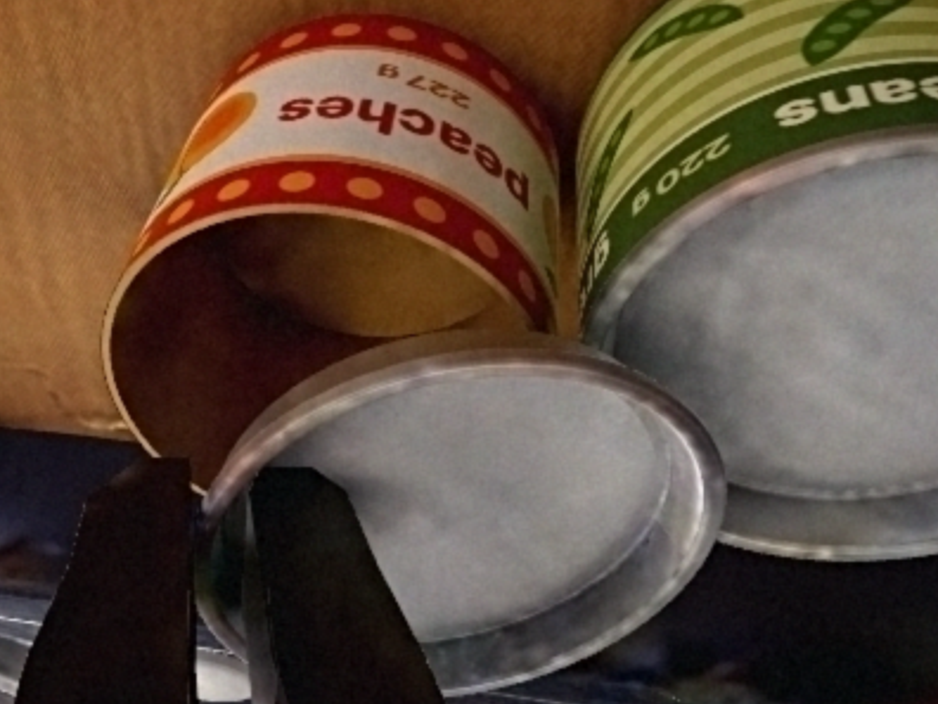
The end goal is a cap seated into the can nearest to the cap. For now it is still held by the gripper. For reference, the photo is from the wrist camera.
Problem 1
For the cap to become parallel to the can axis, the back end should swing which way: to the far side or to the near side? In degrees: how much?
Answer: far side, 2°
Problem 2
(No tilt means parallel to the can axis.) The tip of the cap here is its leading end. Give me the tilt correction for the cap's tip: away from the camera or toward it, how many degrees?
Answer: Toward the camera, 2°
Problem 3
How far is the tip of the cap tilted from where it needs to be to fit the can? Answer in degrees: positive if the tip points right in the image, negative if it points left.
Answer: -16°
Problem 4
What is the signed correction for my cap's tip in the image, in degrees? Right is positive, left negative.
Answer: 16°
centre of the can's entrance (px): (322, 395)
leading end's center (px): (441, 504)
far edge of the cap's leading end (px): (411, 634)
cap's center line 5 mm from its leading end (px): (449, 534)
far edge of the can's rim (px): (308, 530)
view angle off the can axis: 45°
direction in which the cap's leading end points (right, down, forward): [-0.09, -0.70, 0.71]
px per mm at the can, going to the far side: 5.0
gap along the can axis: 16.0 mm
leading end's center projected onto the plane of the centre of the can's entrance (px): (450, 417)
